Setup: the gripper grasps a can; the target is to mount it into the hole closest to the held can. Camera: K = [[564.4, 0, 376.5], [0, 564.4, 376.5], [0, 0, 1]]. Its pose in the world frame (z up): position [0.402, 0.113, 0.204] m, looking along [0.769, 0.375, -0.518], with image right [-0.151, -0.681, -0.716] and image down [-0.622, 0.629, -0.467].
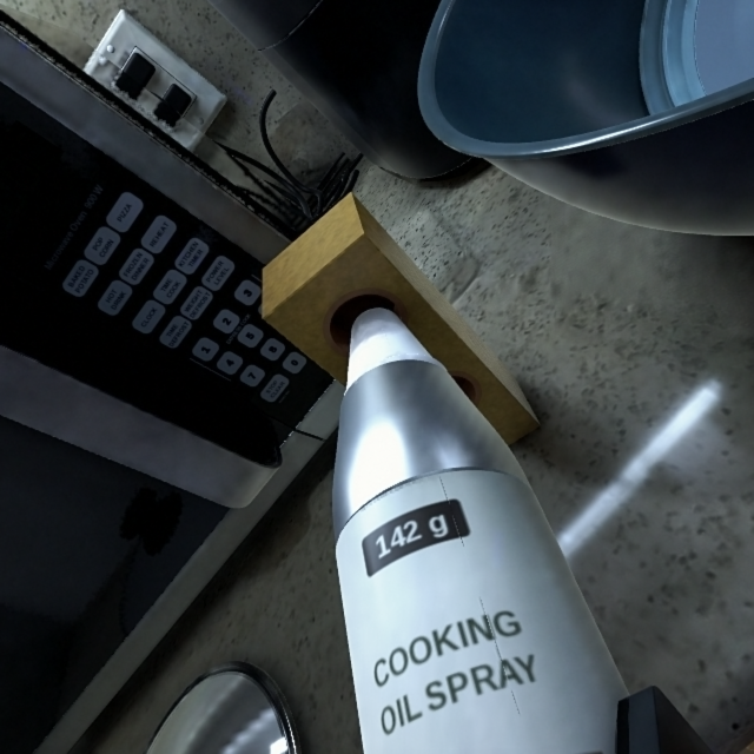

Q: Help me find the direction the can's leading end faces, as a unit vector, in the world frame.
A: [1.00, -0.02, 0.06]
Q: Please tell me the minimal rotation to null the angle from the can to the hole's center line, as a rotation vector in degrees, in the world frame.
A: [0, 3, 1]
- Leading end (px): (374, 323)
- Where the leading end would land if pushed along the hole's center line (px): (373, 318)
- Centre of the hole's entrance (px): (365, 325)
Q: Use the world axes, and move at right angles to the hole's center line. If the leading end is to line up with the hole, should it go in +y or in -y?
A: +y
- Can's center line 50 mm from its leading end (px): (403, 419)
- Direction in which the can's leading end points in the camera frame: [-0.18, -0.66, 0.73]
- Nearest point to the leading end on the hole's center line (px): (367, 330)
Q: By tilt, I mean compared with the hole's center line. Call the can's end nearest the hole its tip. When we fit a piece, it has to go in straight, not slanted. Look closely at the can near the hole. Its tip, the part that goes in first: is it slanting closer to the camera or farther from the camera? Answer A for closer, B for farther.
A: A
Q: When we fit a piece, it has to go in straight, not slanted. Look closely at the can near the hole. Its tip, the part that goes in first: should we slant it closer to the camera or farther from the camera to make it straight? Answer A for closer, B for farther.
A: B
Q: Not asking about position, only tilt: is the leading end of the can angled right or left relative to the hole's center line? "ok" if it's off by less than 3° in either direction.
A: ok
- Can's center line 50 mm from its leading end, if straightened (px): (399, 413)
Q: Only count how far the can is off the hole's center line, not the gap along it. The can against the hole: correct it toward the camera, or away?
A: away
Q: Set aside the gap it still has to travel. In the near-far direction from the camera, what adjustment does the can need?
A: Move it farther from the camera.
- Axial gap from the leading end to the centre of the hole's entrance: 3.6 mm
